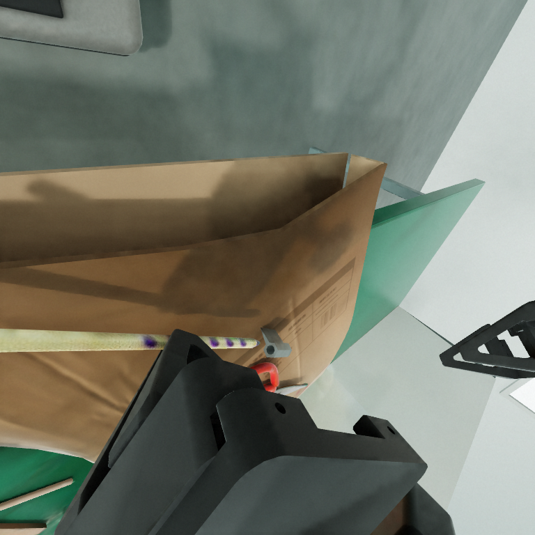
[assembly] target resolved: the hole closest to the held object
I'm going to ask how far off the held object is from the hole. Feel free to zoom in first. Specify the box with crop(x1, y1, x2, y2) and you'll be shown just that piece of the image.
crop(210, 300, 310, 400)
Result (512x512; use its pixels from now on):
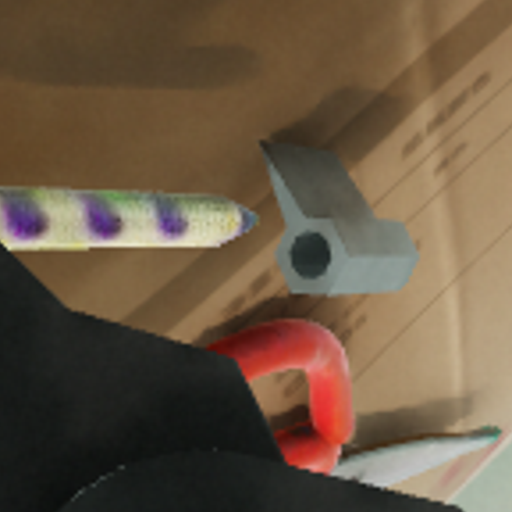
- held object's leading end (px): (255, 220)
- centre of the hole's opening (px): (310, 254)
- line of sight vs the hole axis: 26.5 degrees
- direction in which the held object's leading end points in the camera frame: [0.51, 0.24, 0.83]
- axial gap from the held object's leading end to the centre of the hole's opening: 28.3 mm
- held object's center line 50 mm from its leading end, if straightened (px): (61, 211)
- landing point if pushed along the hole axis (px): (333, 223)

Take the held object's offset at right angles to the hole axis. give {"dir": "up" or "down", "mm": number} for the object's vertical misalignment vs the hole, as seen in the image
{"dir": "up", "mm": 5.2}

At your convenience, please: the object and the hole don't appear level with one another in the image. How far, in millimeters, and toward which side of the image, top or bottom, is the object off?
Toward the top, 5.2 mm

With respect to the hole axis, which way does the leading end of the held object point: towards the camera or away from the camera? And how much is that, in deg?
towards, 3.3 degrees

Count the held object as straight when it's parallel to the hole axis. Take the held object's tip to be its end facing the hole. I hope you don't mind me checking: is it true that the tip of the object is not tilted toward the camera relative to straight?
No

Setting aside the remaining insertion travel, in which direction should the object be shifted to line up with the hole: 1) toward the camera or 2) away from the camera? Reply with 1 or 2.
2
